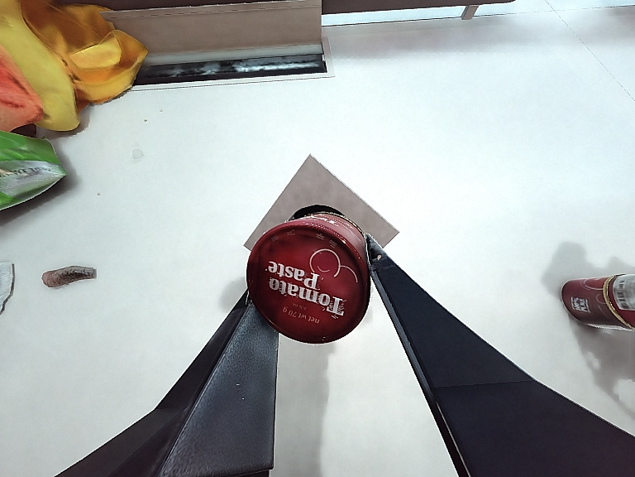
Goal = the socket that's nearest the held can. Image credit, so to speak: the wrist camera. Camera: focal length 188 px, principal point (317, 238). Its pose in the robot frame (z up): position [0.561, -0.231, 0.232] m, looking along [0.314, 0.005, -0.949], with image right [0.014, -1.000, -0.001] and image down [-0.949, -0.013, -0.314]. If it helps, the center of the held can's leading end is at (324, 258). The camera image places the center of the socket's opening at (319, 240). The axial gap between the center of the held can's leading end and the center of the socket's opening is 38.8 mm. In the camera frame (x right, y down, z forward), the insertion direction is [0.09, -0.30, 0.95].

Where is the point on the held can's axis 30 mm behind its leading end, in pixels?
(308, 278)

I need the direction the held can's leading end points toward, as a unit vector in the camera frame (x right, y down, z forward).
[0.26, -0.20, 0.95]

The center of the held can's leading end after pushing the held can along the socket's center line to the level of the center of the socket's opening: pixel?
(327, 238)

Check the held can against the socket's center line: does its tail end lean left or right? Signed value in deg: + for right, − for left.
-10

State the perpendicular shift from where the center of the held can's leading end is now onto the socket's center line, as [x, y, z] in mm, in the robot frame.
[-1.3, 6.2, -1.6]

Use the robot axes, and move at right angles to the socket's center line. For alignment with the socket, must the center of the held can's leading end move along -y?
no

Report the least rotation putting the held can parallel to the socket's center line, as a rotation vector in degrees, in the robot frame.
[8, -5, 6]

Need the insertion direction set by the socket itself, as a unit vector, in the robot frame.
[0.58, -0.09, -0.81]

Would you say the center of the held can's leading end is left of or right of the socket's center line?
right

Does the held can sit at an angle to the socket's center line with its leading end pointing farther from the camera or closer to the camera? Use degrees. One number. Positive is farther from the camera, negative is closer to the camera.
4

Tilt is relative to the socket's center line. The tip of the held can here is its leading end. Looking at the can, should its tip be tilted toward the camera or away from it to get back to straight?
toward

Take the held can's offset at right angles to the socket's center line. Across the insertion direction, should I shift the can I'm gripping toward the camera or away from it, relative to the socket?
I should shift it away from the camera.

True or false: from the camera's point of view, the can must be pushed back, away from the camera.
True
